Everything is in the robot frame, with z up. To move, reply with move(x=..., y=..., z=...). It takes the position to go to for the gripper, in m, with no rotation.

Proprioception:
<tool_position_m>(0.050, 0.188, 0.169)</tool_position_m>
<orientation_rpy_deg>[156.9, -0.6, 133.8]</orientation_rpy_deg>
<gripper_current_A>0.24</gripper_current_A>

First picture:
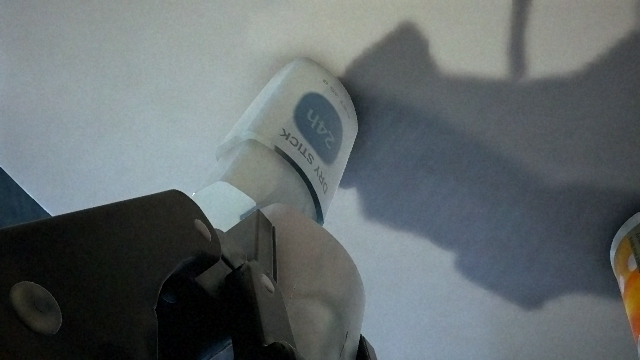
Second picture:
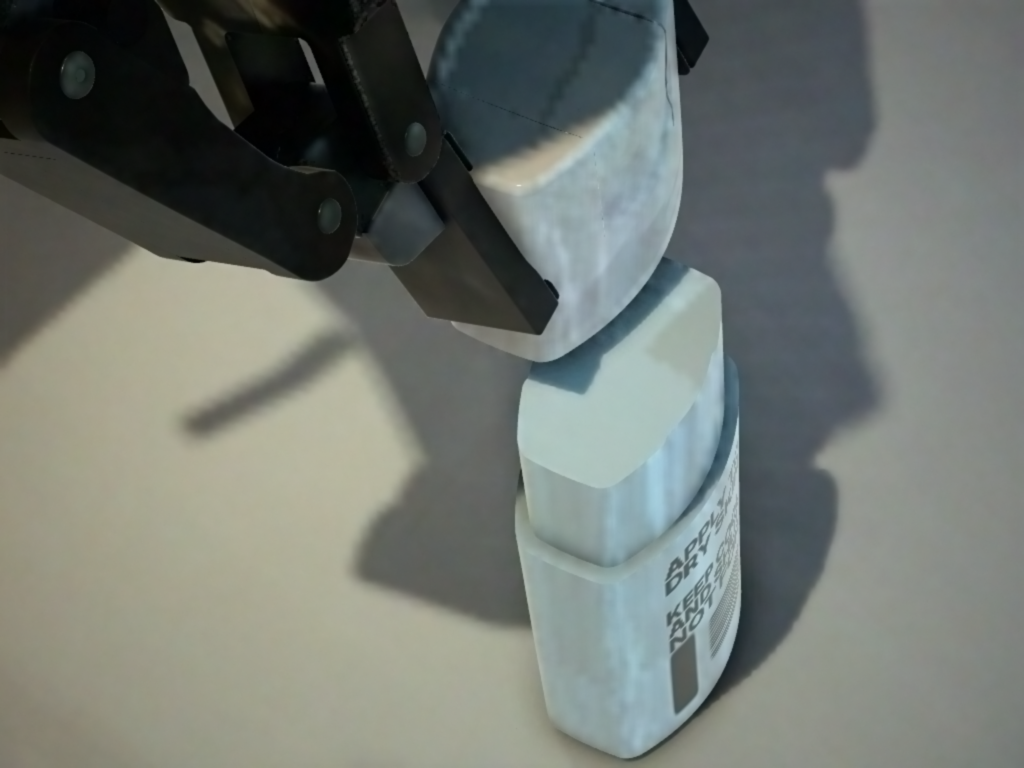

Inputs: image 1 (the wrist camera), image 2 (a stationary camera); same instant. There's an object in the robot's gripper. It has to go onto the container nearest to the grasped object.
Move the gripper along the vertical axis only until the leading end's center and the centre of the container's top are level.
move(x=0.050, y=0.188, z=0.162)
